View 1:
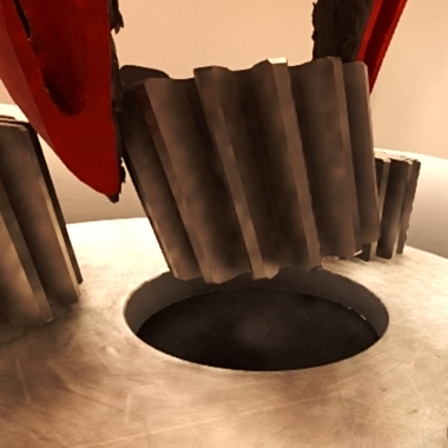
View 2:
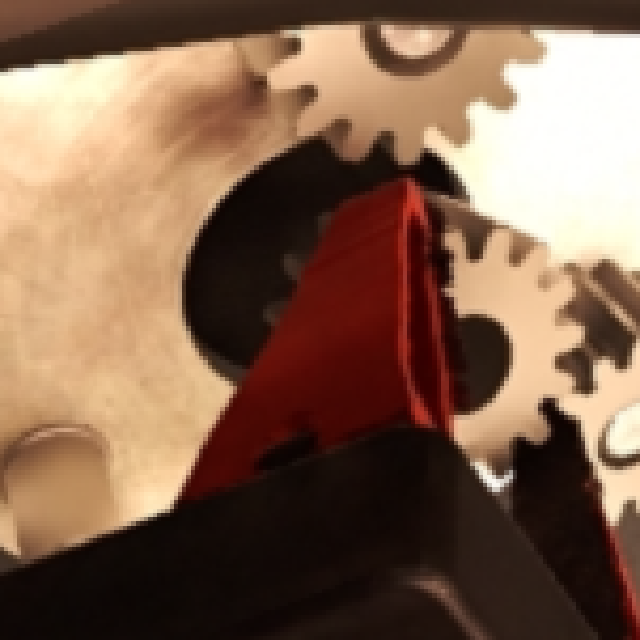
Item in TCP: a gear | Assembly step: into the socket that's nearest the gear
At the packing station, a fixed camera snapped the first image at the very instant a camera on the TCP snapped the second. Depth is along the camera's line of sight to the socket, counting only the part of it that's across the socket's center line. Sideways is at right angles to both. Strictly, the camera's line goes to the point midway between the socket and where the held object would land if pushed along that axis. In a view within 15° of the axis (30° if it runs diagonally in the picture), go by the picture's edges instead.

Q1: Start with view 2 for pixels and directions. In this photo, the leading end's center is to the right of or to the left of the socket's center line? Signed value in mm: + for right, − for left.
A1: 3

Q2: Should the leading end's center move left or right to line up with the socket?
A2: left

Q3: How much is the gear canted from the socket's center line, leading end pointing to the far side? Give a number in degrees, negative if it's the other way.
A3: 9

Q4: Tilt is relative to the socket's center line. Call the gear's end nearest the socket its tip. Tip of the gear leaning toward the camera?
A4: No

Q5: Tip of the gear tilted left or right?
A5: Left

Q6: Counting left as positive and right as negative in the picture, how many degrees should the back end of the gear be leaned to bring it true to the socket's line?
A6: 11°

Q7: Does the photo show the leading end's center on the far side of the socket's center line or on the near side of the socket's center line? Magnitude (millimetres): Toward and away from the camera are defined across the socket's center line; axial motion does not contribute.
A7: far side, 5 mm

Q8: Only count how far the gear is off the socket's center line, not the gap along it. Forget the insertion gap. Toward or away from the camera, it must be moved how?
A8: Toward the camera
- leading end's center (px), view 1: [278, 246]
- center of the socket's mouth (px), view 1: [266, 300]
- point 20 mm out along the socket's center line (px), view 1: [265, 193]
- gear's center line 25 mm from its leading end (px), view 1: [241, 92]
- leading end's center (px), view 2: [386, 311]
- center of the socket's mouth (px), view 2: [337, 271]
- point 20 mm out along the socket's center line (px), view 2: [382, 338]
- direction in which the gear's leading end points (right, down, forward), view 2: [-0.54, -0.19, 0.82]
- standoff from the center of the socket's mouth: 10 mm
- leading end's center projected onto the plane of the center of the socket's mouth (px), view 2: [365, 280]
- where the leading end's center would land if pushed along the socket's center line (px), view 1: [278, 291]
